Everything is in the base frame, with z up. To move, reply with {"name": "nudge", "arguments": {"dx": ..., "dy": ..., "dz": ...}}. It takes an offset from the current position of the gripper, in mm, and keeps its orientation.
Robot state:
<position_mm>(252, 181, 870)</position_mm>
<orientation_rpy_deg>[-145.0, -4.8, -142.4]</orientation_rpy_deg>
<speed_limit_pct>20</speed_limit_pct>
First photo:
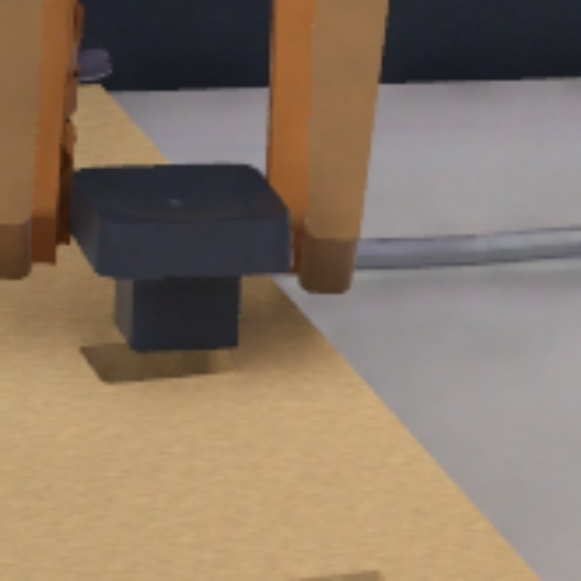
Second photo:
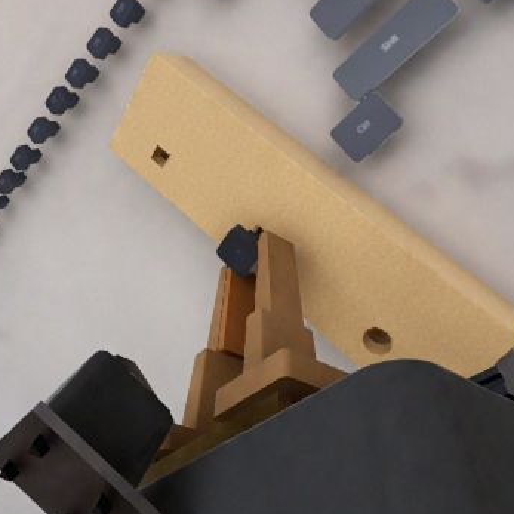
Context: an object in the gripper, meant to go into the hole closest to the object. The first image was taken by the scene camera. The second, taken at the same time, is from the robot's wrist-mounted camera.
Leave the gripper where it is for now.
{"name": "nudge", "arguments": {"dx": 0, "dy": 0, "dz": 0}}
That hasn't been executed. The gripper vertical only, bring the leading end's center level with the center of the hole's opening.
{"name": "nudge", "arguments": {"dx": 0, "dy": 0, "dz": -3}}
